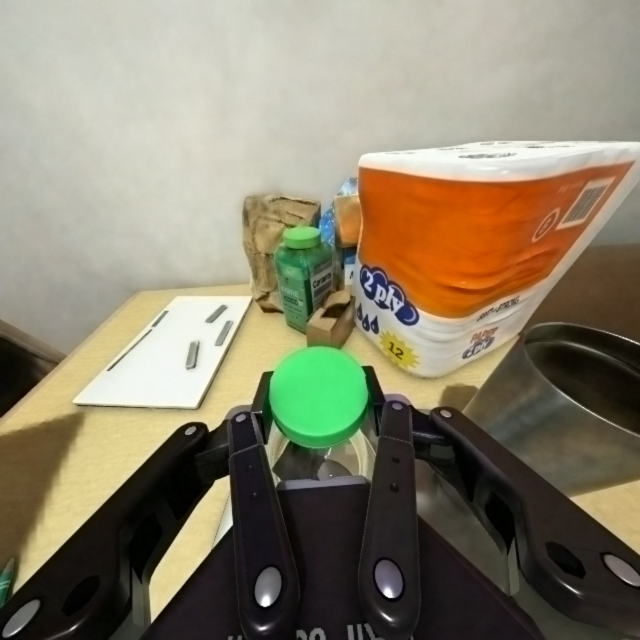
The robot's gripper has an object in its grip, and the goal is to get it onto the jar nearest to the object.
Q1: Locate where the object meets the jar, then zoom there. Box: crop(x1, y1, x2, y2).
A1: crop(190, 330, 450, 590)
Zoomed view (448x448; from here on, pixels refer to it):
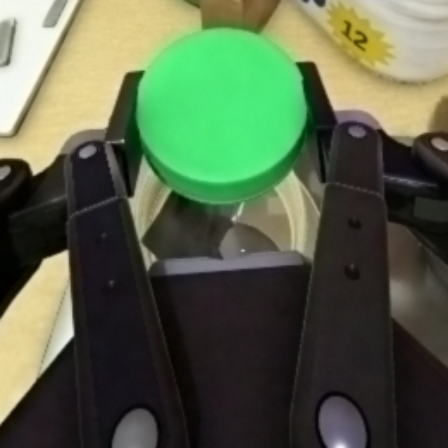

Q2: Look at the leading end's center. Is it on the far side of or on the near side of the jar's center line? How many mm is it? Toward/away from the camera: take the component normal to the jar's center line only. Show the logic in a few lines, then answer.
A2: Leading end at [222, 112], jar at [219, 202]
Gap along the axis ≈ 5.0 mm
Pushed straight on, it lands at [223, 119]
Its miss has a component of 81.6 px to the far side
Scale that way ≈ 2.99 px/mm
Offset = 81.6 / 2.99 = 27.3 mm
Final answer: 27.3 mm to the far side

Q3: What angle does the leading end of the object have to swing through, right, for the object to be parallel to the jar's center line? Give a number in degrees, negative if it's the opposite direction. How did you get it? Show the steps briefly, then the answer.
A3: Leading end at [222, 112]
10 mm back along its center line: [221, 97]
If it were straight, that would be at [221, 97]
The difference has a component of 0.0 px left
At about 2.94 px/mm, that's 0.0 / 2.94 = 0.0 mm
Its top leans asin(0.0 / 10) = 0° that way
Final answer: 0

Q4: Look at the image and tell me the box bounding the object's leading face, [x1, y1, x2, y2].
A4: [138, 47, 306, 204]

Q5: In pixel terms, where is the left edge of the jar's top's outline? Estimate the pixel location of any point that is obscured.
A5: [135, 212]

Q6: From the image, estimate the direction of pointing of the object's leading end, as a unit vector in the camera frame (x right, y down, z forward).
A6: [0.03, 0.76, 0.65]

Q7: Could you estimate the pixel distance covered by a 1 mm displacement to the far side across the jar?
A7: 3.6
